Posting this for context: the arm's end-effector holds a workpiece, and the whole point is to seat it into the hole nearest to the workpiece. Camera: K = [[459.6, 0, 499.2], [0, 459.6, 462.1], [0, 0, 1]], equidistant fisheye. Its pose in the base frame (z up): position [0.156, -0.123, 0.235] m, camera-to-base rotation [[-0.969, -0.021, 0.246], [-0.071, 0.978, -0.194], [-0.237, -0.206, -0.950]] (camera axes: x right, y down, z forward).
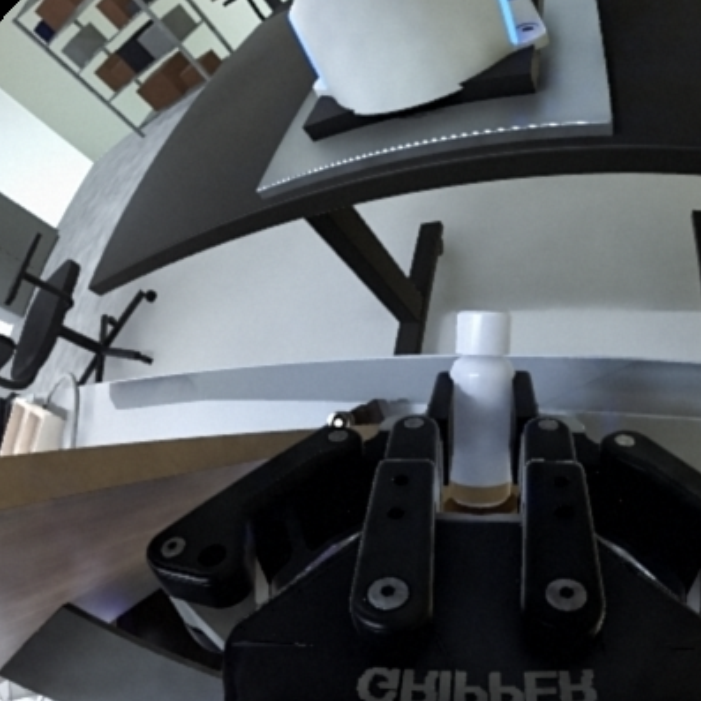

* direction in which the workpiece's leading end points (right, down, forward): [-0.04, 0.96, 0.29]
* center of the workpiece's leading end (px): (479, 497)
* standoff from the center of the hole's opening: 2 mm
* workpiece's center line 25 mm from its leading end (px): (481, 427)
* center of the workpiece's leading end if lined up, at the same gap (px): (480, 497)
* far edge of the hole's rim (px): (479, 488)
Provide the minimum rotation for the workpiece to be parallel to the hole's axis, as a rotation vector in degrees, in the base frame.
[-6, 3, 4]
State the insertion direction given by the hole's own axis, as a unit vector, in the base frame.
[0.00, 0.83, -0.55]
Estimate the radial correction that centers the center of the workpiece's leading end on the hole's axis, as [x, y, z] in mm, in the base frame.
[-0.5, 0.3, 0.4]
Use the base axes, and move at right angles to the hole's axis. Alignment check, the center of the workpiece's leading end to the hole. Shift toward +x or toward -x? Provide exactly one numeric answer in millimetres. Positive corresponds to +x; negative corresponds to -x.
0
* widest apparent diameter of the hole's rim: 77 px
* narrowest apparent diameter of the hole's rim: 34 px
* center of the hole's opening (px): (480, 503)
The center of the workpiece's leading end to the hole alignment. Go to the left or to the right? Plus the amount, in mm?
0 mm
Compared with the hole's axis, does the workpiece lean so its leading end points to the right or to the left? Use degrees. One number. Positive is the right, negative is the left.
-7
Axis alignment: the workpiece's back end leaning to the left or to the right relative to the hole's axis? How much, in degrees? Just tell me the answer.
7 degrees right
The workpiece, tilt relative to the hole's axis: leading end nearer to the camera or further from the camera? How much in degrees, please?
4 degrees nearer
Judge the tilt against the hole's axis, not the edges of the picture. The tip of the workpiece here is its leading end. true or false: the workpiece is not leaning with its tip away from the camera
true
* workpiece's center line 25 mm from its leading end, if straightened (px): (472, 428)
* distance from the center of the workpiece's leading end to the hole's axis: 1 mm
